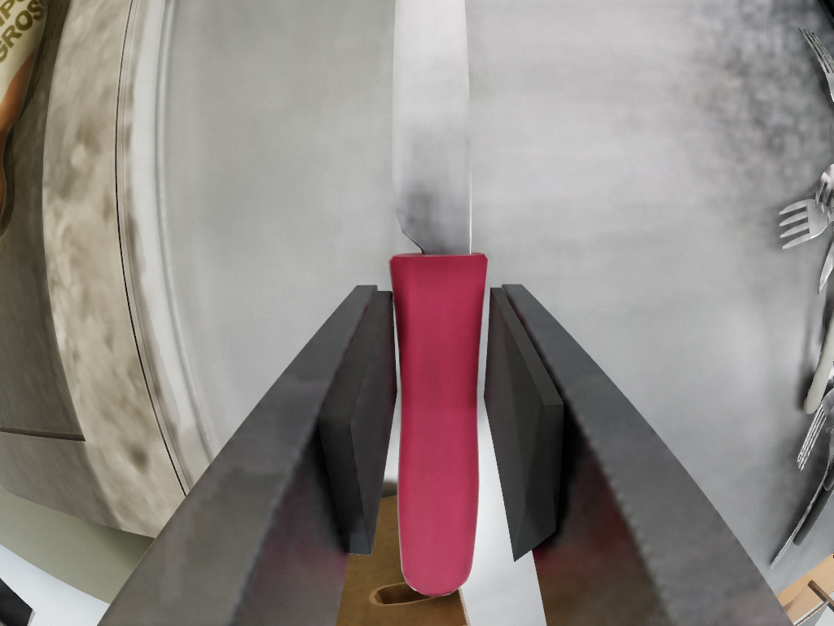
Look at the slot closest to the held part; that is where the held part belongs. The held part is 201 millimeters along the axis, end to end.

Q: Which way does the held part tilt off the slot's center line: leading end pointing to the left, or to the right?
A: left
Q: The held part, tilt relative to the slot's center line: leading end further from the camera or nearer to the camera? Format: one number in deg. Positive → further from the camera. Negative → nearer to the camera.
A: 13
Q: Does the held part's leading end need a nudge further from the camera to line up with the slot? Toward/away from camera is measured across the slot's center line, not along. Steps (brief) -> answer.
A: Leading end at (436, 590), slot at (406, 592)
Gap along the axis ≈ 3.5 mm
Pushed straight in, it lands at (439, 597)
Its miss has a component of 15.1 px nearer to the camera
Scale that way ≈ 2.11 px/mm
Offset = 15.1 / 2.11 = 7.2 mm
Answer: yes
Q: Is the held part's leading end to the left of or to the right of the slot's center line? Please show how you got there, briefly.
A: Leading end at (436, 590), slot at (406, 592)
Gap along the axis ≈ 3.5 mm
Pushed straight in, it lands at (439, 597)
Its miss has a component of 28.0 px to the right
Scale that way ≈ 3.11 px/mm
Offset = 28.0 / 3.11 = 9.0 mm
Answer: right
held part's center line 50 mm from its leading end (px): (439, 476)
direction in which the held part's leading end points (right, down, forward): [0.02, 0.96, 0.28]
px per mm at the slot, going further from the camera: 2.0
